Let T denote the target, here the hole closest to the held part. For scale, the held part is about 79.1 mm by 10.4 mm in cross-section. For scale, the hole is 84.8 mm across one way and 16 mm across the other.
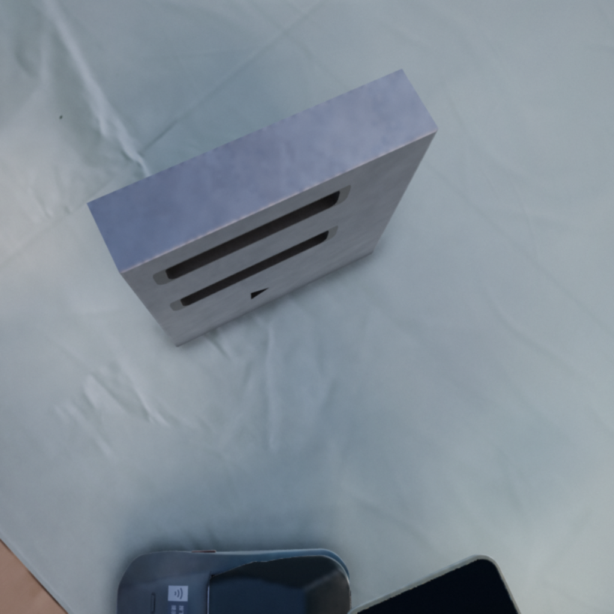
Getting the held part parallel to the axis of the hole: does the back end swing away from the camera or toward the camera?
Away
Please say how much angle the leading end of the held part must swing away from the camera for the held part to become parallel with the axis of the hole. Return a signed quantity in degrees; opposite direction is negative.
-10
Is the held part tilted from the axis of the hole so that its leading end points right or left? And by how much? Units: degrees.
Right, 5 degrees
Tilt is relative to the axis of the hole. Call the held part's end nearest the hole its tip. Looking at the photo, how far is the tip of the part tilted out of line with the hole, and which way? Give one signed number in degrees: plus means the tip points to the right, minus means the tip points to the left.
5°
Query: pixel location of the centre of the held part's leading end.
(414, 580)
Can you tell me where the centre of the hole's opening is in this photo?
(256, 268)
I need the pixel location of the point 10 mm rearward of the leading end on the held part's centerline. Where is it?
(423, 602)
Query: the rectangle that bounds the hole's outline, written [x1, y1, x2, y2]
[180, 232, 328, 305]
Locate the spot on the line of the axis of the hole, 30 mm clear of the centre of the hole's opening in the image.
(282, 318)
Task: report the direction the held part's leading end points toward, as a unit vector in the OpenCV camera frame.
[-0.36, -0.86, 0.35]
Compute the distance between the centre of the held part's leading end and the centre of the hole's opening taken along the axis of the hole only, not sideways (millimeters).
171 mm
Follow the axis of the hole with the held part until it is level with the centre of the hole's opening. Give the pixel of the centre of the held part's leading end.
(254, 270)
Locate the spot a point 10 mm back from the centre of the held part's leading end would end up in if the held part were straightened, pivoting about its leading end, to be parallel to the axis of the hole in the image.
(425, 600)
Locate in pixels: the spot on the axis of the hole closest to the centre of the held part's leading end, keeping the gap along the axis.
(417, 579)
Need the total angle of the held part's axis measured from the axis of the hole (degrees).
11 degrees
